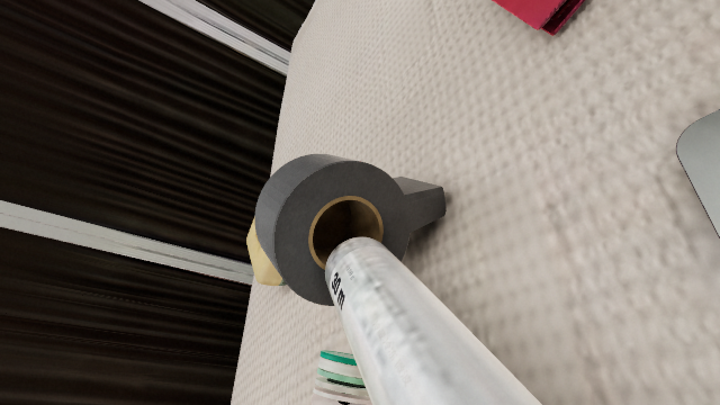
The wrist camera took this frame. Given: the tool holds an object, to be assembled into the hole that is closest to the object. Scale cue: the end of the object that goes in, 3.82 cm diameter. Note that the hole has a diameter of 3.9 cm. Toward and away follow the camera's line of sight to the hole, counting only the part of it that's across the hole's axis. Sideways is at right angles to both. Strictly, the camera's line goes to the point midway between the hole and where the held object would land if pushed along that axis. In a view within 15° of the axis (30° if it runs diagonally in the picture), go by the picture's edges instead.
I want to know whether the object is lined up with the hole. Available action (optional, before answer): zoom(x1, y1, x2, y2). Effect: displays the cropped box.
zoom(210, 5, 610, 405)
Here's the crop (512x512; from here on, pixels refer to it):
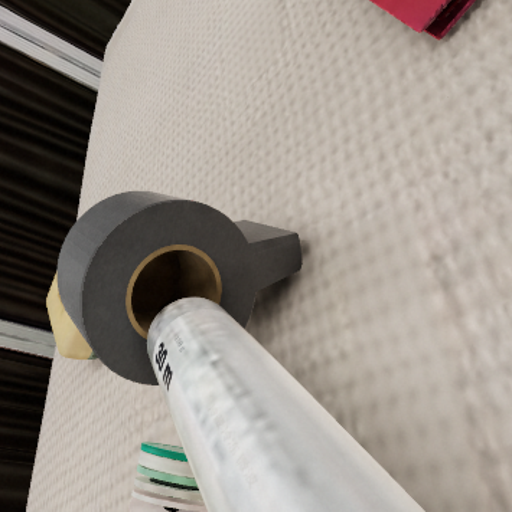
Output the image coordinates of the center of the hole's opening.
(175, 295)
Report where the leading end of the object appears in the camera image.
(189, 338)
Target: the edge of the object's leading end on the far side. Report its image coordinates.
(221, 361)
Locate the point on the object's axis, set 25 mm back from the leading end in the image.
(206, 363)
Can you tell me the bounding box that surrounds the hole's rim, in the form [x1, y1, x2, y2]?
[131, 249, 217, 339]
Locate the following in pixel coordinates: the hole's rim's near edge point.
(141, 269)
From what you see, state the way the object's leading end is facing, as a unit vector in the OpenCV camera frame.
[-0.25, -0.21, 0.95]
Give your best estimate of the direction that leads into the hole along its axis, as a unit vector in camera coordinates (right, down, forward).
[-0.43, -0.19, 0.88]
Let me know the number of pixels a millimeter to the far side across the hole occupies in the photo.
2.1
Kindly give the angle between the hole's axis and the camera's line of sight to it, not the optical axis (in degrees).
29
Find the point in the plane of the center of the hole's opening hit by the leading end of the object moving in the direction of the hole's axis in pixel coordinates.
(184, 334)
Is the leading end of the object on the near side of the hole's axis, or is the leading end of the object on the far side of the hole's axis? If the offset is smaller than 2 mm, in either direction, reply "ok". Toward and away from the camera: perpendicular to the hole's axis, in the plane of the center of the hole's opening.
Far side
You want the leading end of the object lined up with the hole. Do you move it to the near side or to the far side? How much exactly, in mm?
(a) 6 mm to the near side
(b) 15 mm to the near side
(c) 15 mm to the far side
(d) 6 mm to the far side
b
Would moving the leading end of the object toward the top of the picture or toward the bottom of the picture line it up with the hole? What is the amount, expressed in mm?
11 mm up
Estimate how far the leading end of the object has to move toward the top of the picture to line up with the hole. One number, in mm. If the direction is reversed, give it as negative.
11
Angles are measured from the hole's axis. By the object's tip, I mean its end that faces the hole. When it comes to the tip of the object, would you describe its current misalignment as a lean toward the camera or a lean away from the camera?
Away
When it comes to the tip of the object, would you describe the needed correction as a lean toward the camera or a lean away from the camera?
Toward
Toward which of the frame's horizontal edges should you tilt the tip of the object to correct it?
Toward the bottom edge
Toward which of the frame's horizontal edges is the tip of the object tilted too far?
Toward the top edge
